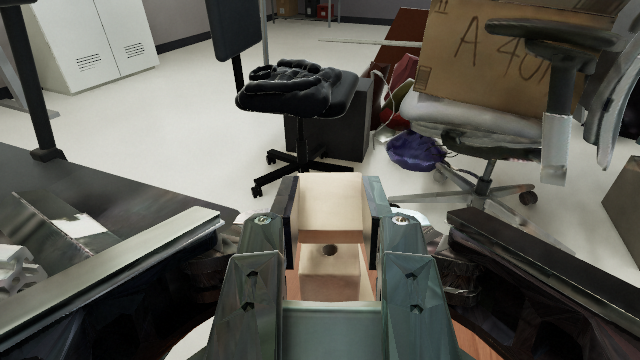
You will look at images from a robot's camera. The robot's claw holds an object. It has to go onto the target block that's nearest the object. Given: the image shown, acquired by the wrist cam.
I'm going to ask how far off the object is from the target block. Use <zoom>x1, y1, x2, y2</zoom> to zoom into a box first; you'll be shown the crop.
<zoom>250, 140, 410, 300</zoom>
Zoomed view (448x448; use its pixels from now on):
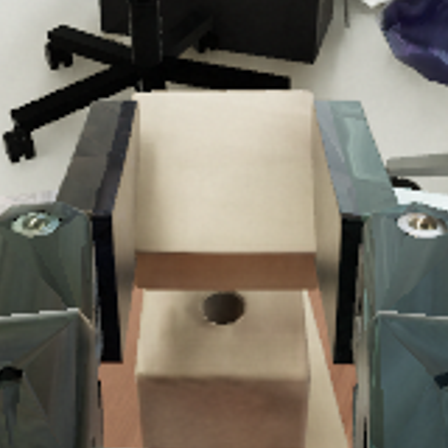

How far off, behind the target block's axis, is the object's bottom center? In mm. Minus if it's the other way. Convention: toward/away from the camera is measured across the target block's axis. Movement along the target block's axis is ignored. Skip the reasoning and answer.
+1.7

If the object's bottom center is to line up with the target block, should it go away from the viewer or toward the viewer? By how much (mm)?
1.7 mm toward

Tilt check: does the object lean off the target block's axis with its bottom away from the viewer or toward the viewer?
Away

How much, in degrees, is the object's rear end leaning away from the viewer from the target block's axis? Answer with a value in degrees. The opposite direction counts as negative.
-21

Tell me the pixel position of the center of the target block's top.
x=223, y=306

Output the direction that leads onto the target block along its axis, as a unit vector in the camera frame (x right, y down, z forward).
[0.01, 0.82, 0.58]

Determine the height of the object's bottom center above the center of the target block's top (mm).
21.3

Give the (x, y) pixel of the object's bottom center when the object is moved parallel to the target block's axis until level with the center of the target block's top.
x=222, y=299

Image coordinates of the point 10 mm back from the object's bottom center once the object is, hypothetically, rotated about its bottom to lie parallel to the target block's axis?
x=224, y=163
